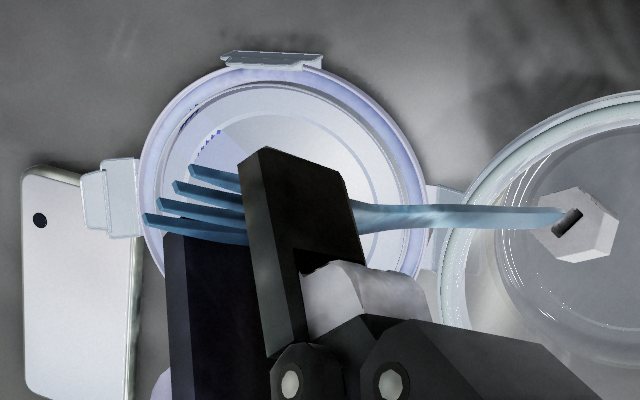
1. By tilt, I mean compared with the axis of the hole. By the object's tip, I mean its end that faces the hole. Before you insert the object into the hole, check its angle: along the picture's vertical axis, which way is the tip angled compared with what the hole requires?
Up
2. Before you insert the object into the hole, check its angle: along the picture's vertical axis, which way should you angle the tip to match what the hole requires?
Down
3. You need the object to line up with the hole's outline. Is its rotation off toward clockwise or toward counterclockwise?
It's off toward clockwise.
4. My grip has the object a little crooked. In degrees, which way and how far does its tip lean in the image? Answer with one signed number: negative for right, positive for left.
-10.2°
